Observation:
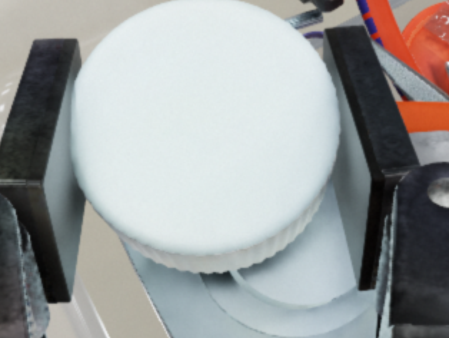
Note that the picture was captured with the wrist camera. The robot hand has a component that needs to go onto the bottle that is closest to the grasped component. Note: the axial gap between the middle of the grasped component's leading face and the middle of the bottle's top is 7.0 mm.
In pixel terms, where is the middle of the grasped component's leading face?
(208, 154)
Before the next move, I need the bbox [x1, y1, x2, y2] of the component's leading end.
[89, 44, 330, 273]
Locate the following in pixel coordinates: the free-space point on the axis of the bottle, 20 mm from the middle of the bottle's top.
(321, 200)
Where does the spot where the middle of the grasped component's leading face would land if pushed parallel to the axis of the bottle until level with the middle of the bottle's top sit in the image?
(208, 165)
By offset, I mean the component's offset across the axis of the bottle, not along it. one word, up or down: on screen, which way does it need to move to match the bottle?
down
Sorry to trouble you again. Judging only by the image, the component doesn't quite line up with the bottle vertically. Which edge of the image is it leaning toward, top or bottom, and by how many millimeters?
Top, 11.2 mm
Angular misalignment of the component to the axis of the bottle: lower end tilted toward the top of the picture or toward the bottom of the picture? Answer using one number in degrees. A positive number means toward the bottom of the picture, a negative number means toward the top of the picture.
-1
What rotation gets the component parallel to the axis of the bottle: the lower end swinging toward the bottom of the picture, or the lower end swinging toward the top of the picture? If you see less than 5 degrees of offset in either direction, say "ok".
ok
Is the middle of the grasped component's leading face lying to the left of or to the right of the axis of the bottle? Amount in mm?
left, 16.3 mm
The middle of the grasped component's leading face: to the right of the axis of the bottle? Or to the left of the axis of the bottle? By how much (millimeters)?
left, 16.3 mm
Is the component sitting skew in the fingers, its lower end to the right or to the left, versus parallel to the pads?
right
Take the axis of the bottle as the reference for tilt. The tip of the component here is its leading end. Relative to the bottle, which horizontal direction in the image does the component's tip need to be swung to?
Left
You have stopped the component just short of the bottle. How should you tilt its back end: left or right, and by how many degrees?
Right, 4°
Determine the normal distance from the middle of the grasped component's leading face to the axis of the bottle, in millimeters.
19.8 mm
